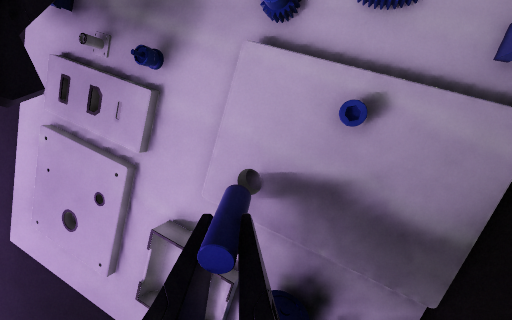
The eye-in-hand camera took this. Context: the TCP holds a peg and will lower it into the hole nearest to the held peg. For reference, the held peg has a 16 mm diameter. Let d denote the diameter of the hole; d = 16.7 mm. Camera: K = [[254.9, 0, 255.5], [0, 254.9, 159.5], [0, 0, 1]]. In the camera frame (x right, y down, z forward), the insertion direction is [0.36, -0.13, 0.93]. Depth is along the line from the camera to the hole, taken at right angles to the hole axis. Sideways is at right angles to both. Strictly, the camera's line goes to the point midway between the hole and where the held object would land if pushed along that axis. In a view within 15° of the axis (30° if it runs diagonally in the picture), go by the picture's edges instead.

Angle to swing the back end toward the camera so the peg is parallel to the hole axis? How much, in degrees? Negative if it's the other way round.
-3
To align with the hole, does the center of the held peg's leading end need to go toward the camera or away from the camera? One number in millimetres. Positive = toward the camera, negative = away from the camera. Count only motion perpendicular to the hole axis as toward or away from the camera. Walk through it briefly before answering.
Leading end at x=237, y=196, hole at x=249, y=181
Gap along the axis ≈ 16.1 mm
Pushed straight in, it lands at x=248, y=189
Its miss has a component of 4.8 px away from the camera
Scale that way ≈ 1.41 px/mm
Offset = 4.8 / 1.41 = 3.4 mm
=> 3.4
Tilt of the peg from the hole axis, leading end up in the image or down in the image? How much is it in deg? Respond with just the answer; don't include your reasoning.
up, 21°
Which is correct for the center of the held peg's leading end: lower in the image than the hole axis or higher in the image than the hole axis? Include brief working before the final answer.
Leading end at x=237, y=196, hole at x=249, y=181
Gap along the axis ≈ 16.1 mm
Pushed straight in, it lands at x=248, y=189
Its miss has a component of 6.0 px down in the image
Scale that way ≈ 1.57 px/mm
Offset = 6.0 / 1.57 = 3.8 mm
=> lower
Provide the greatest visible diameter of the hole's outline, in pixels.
26 px
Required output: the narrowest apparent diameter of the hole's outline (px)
24 px
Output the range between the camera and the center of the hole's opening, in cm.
16.3 cm
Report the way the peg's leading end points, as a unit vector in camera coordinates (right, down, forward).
[0.12, -0.41, 0.91]
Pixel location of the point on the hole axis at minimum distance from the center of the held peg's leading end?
x=238, y=187
